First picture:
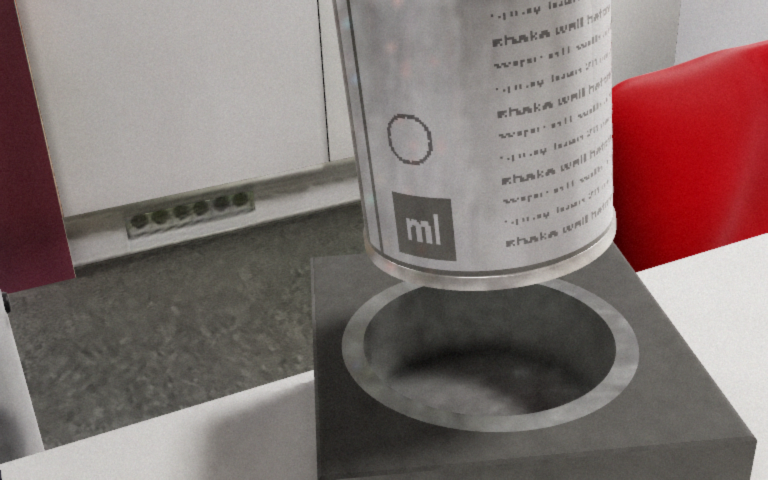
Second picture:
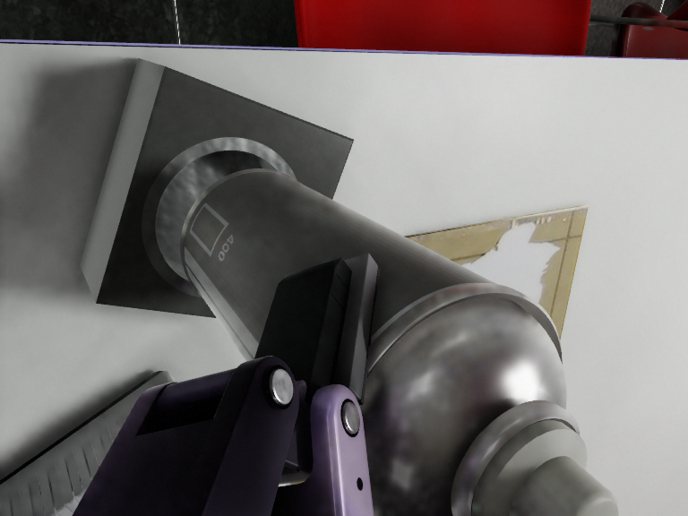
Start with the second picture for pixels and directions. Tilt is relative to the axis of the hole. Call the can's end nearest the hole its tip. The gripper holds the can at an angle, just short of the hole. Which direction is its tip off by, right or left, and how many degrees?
Right, 3.6 degrees
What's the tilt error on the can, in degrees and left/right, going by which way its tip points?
3.6° right
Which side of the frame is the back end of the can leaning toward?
Left
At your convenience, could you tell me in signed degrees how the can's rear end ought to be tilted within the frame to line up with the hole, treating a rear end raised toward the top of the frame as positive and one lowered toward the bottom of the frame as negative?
-2.9°
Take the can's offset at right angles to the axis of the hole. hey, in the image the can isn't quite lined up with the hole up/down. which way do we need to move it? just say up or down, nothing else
down
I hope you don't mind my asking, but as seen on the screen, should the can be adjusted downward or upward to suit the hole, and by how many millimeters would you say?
Downward, 0.8 mm
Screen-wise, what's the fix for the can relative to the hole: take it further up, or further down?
Take it further down on the screen.
